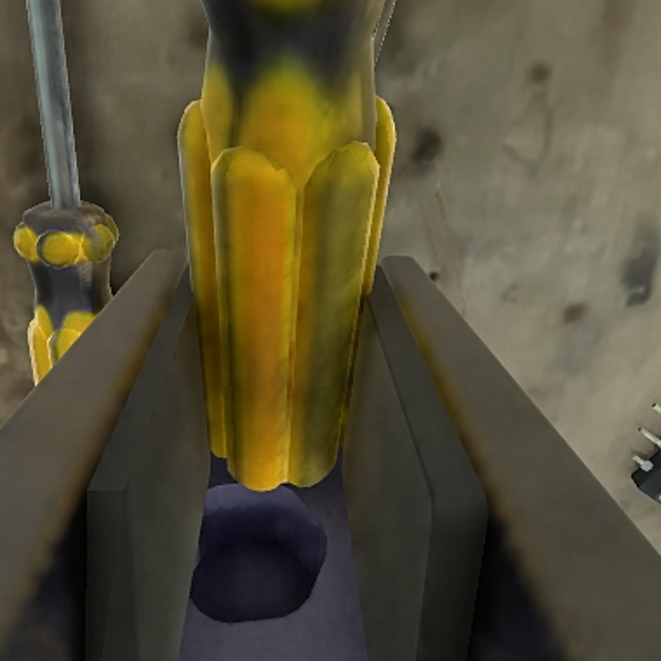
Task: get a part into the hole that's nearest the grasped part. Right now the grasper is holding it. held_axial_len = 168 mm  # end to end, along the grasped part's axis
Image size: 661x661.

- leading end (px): (276, 444)
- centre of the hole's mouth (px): (248, 547)
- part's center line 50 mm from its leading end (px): (288, 97)
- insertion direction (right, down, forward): [-0.03, 0.64, 0.77]
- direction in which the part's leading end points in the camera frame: [-0.04, 0.64, 0.77]
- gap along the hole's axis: 2.8 mm
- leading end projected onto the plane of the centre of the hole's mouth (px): (276, 455)
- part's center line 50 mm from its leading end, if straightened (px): (283, 96)

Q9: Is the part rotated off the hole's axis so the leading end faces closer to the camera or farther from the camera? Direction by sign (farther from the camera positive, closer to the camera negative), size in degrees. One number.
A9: 0

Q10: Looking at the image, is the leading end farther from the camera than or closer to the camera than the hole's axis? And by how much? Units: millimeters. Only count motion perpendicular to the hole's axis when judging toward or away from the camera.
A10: farther, 13.6 mm

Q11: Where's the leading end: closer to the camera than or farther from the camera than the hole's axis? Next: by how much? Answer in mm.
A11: farther, 13.6 mm
